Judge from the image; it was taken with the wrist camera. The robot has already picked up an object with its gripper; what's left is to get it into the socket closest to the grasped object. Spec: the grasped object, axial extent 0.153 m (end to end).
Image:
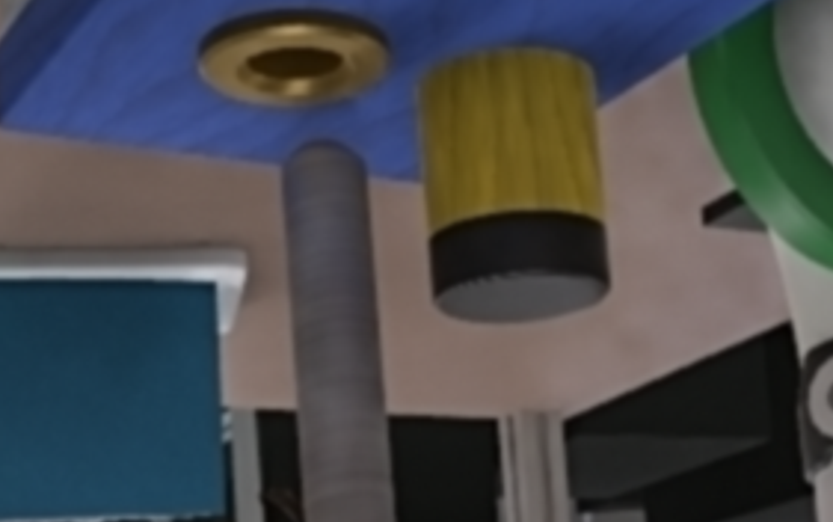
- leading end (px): (322, 150)
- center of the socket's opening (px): (295, 71)
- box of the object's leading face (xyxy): [282, 130, 362, 168]
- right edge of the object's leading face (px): (362, 148)
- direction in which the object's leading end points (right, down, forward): [-0.09, -0.98, 0.18]
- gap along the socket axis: 4.5 mm
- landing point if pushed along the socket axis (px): (318, 103)
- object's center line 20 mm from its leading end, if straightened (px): (337, 362)

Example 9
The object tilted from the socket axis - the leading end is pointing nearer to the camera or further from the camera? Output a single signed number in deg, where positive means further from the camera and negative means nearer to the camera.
7

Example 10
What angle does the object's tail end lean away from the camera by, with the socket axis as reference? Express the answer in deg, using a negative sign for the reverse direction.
-7

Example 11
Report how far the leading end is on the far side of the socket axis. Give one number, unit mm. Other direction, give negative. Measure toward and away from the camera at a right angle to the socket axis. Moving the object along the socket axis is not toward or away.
7.6
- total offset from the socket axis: 7.9 mm
